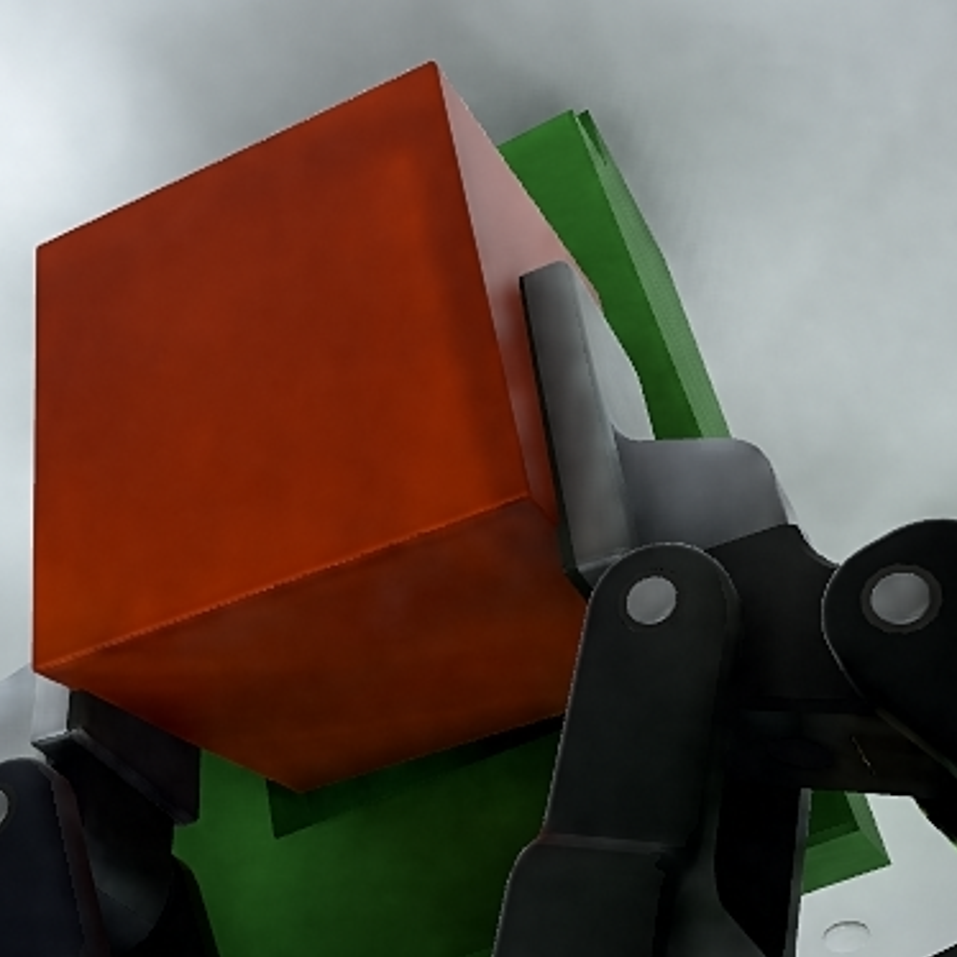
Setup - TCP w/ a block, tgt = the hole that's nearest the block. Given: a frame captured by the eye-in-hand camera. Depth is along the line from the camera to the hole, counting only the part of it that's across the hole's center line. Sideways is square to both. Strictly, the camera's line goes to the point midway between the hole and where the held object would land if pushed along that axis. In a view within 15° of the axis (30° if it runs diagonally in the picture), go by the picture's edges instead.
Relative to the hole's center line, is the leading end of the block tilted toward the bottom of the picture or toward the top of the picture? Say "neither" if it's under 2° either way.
neither
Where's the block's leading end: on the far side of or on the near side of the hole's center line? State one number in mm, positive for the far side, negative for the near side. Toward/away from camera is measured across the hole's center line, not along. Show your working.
Leading end at [455, 534], hole at [421, 564]
Gap along the axis ≈ 4.7 mm
Pushed straight in, it lands at [471, 549]
Its miss has a component of 27.8 px to the near side
Scale that way ≈ 6.6 px/mm
Offset = 27.8 / 6.6 = 4.2 mm
Answer: -4.2
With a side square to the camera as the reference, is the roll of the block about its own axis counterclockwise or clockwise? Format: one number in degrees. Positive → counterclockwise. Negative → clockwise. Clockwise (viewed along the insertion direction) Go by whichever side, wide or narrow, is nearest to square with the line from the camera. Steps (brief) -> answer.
Across its leading end, its midline runs from [279, 596] to [647, 466]
Square to the camera, that would run from [320, 692] to [587, 380]
So it's rolled about 34° clockwise
Answer: -34
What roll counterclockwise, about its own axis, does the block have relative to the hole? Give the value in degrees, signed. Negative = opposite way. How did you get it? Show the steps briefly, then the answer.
Across its leading end, its midline runs from [279, 596] to [647, 466]
Matched to the hole, that would run from [281, 610] to [642, 452]
So it's rolled about 4° clockwise
Answer: -4
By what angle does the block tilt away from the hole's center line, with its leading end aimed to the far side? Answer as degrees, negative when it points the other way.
1
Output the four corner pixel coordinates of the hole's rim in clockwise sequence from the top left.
[221, 471], [553, 315], [679, 683], [274, 840]
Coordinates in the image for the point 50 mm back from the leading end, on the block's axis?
[243, 349]
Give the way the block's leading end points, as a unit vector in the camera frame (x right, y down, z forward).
[0.46, 0.48, 0.75]
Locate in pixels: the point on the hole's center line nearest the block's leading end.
[405, 549]
